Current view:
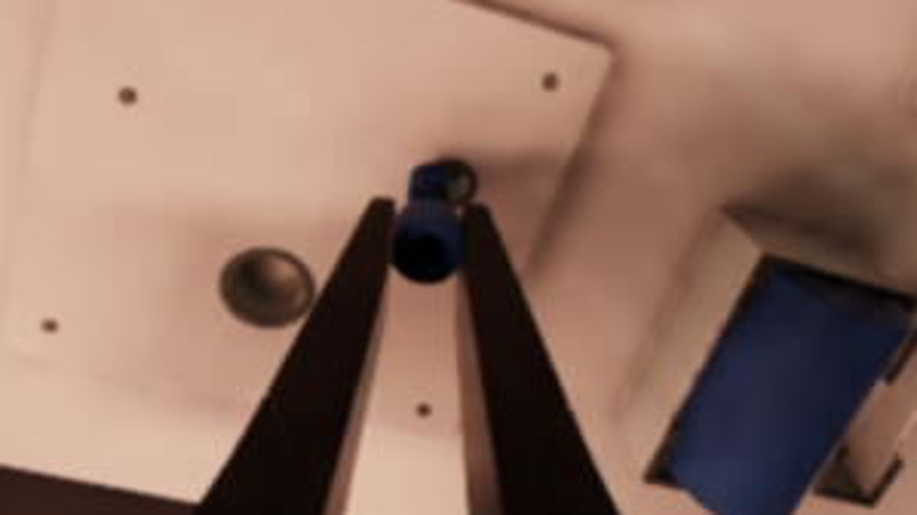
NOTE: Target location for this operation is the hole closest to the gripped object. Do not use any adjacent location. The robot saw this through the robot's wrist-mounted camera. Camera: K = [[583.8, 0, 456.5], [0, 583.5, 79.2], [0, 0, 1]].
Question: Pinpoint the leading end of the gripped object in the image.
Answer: (427, 180)
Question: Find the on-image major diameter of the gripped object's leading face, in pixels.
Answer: 38 px
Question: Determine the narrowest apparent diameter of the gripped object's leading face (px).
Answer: 34 px
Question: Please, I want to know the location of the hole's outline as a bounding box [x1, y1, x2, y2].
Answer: [429, 166, 468, 202]
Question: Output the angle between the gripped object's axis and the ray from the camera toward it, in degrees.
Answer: 26°
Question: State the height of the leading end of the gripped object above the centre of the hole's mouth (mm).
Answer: 2.7 mm
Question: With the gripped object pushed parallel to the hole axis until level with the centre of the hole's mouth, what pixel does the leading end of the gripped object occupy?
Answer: (428, 174)
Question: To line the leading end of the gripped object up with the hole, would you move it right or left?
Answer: right
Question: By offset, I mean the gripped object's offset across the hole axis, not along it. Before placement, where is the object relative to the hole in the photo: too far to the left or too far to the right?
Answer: It's too far to the left.
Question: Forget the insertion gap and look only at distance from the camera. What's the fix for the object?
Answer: Move it away from the camera.
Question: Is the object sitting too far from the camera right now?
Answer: No
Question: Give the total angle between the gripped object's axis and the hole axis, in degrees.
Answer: 0°
